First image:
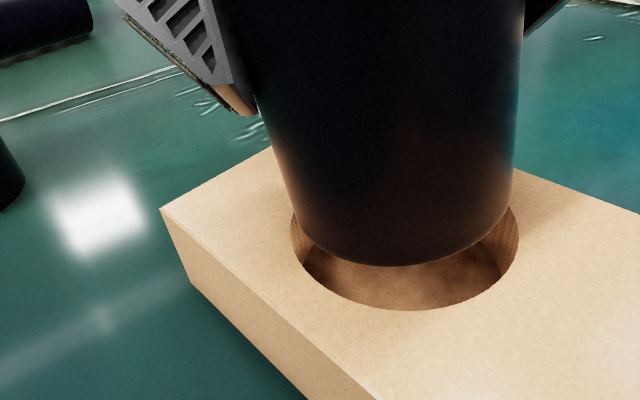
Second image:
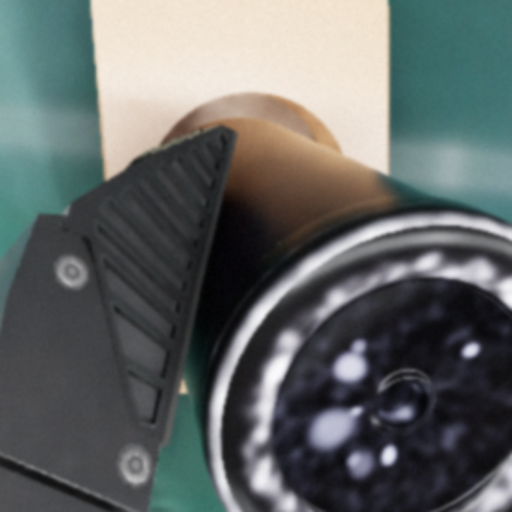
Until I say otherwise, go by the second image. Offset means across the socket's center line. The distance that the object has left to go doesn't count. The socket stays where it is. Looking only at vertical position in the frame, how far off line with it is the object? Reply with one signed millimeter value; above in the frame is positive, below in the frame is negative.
-6 mm
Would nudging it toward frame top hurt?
No
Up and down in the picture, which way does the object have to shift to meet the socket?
Up
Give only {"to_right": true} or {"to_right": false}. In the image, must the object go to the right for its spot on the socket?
{"to_right": true}
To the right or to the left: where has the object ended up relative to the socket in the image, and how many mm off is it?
To the left, 5 mm
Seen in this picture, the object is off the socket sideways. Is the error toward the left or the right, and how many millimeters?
Toward the left, 5 mm
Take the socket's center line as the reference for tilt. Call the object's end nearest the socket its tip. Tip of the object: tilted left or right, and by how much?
Left by 5°
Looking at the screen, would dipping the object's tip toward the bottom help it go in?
Yes
